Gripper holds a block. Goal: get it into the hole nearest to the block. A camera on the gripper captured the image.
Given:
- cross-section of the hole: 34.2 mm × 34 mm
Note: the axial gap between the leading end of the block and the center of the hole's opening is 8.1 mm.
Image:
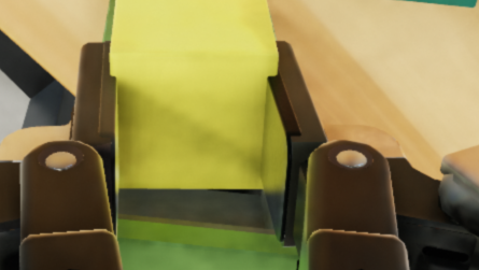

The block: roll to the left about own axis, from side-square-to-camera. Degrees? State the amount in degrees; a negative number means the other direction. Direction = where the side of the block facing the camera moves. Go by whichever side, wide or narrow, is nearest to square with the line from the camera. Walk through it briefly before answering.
Across its leading end, its midline runs from (117, 146) to (260, 147)
Square to the camera, that would run from (117, 145) to (260, 148)
So it's rolled about 2° to the right
Answer: -2
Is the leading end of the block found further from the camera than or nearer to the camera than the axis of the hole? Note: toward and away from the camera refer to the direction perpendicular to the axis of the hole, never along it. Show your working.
Leading end at (189, 147), hole at (200, 174)
Gap along the axis ≈ 8.1 mm
Pushed straight in, it lands at (184, 179)
Its miss has a component of 7.8 px nearer to the camera
Scale that way ≈ 2.58 px/mm
Offset = 7.8 / 2.58 = 3.0 mm
Answer: Nearer
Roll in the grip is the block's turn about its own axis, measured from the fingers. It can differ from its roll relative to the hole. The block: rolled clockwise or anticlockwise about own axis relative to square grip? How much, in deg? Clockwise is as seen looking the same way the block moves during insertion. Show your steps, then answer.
Across its leading end, its midline runs from (117, 146) to (260, 147)
Square in the fingers, that would run from (117, 146) to (260, 147)
So it's rolled about 0°
Answer: 0°
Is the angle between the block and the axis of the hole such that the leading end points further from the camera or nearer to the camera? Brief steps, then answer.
If it were straight, the block would be seen about 59° from end-on
It's seen about 55° from end-on
Its rear end leans 59 - 55 = 4° nearer to the camera, so its leading end points further from the camera
Answer: Further
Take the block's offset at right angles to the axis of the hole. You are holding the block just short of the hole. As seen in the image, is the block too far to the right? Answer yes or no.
No
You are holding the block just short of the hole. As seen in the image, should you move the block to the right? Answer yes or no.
Yes
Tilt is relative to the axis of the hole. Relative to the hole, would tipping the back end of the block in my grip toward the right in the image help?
Yes
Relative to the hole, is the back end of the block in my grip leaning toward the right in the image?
No
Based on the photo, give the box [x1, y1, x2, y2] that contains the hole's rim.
[114, 125, 288, 231]
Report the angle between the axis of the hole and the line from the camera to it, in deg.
57°
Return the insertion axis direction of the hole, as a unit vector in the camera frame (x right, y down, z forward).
[-0.13, 0.84, 0.52]
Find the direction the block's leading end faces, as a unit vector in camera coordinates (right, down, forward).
[-0.02, 0.81, 0.58]
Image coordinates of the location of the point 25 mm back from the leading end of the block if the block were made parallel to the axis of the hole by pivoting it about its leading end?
(207, 34)
